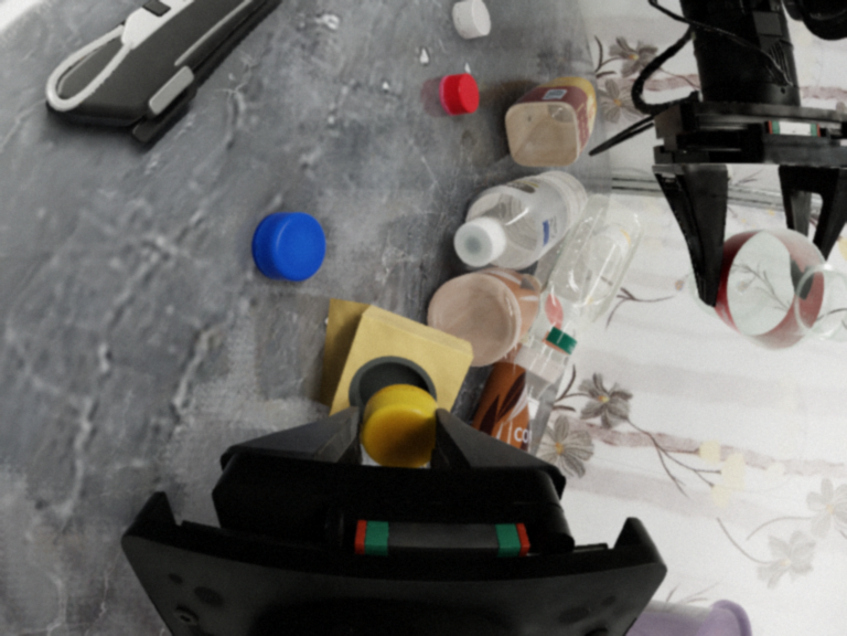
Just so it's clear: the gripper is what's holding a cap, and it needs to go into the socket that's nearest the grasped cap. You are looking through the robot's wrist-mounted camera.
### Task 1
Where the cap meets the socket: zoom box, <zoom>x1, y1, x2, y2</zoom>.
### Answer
<zoom>340, 340, 510, 510</zoom>
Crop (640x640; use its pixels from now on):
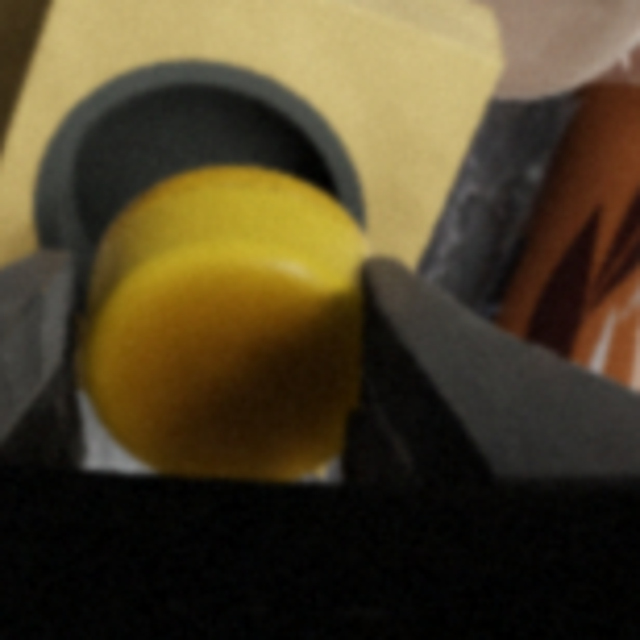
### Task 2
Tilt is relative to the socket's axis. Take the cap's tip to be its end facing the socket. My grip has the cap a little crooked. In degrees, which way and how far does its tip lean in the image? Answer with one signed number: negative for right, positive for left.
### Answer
6°
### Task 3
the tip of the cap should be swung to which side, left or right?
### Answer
right
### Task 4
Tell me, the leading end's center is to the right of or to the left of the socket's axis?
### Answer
Right
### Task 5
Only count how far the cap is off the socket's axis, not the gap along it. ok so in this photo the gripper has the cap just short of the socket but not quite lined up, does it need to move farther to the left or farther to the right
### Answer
farther to the left
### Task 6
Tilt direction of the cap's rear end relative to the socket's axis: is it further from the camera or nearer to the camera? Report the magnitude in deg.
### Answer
Further, 6°
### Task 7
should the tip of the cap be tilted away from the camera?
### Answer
yes
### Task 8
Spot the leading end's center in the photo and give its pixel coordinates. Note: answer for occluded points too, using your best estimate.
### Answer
(235, 291)
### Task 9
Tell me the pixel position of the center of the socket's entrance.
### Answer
(197, 219)
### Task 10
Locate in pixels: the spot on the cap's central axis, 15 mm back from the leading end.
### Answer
(232, 371)
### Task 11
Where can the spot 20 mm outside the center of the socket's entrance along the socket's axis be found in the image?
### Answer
(175, 291)
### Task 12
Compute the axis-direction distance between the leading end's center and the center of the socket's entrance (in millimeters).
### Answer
18 mm
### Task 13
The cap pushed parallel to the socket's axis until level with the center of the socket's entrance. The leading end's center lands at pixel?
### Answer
(249, 228)
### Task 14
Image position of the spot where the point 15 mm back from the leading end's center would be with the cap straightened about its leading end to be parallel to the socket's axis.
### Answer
(220, 355)
